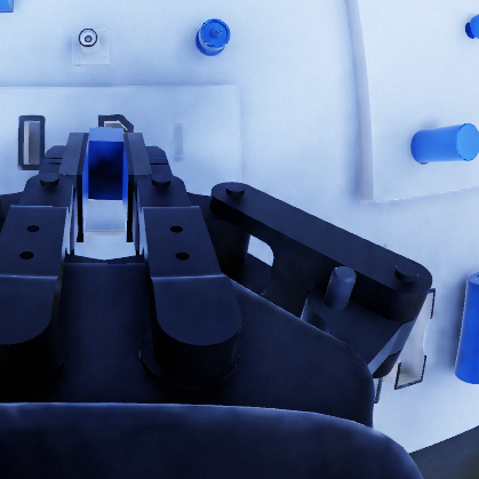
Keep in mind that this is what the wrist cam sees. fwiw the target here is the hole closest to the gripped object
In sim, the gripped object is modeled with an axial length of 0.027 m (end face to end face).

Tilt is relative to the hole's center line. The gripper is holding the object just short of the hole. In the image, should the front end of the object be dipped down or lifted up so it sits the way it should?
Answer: down
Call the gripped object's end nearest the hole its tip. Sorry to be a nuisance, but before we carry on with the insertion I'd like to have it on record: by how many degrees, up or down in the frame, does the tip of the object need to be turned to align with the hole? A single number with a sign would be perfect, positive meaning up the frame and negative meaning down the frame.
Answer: -19°
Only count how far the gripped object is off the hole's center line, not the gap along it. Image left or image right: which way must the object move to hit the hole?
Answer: Image right
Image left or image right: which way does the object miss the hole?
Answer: Image left
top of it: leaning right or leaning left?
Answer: right
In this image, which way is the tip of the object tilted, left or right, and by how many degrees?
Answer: Left, 3 degrees
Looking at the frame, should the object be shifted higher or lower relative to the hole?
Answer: Higher
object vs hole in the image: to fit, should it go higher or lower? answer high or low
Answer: high
